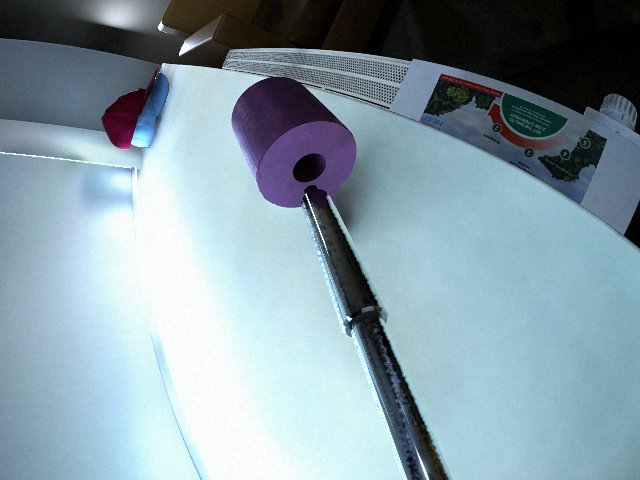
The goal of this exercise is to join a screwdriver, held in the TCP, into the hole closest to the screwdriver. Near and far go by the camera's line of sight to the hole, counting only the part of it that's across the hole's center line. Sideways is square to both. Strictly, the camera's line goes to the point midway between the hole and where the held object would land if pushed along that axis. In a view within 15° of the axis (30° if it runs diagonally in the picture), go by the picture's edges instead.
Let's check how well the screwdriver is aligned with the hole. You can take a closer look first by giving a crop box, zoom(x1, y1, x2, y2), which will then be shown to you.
zoom(240, 80, 400, 240)
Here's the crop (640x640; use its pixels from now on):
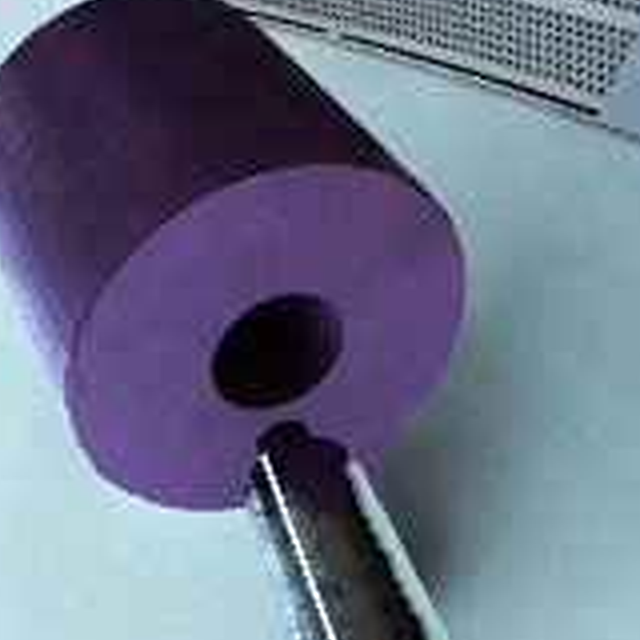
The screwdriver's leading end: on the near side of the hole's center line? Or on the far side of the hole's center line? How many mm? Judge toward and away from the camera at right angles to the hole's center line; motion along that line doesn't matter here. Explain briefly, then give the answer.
Leading end at (277, 426), hole at (278, 353)
Gap along the axis ≈ 9.6 mm
Pushed straight in, it lands at (236, 361)
Its miss has a component of 16.9 px to the near side
Scale that way ≈ 7.65 px/mm
Offset = 16.9 / 7.65 = 2.2 mm
So: 2.2 mm to the near side
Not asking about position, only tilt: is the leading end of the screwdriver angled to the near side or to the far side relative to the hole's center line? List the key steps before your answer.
If it were straight, the screwdriver would be seen about 48° from end-on
It's seen about 28° from end-on
Its back end leans 48 - 28 = 20° to the near side, so its leading end points to the far side
So: far side
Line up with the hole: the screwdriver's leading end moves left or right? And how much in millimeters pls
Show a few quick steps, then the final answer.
Leading end at (277, 426), hole at (278, 353)
Gap along the axis ≈ 9.6 mm
Pushed straight in, it lands at (236, 361)
Its miss has a component of 39.8 px left
Scale that way ≈ 10.86 px/mm
Offset = 39.8 / 10.86 = 3.7 mm
So: 3.7 mm right
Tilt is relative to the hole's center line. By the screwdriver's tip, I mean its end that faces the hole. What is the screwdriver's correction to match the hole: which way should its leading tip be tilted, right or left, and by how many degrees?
Left, 4 degrees
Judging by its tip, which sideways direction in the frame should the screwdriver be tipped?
Left
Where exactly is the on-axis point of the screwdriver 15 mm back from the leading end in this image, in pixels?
(313, 512)
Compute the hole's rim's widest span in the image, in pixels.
144
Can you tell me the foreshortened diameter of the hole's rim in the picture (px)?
101
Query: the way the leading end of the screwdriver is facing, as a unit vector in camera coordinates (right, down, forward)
[-0.21, -0.58, 0.78]
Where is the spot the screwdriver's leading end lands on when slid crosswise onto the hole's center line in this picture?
(322, 417)
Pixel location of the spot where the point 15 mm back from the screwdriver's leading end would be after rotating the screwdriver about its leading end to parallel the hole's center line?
(353, 547)
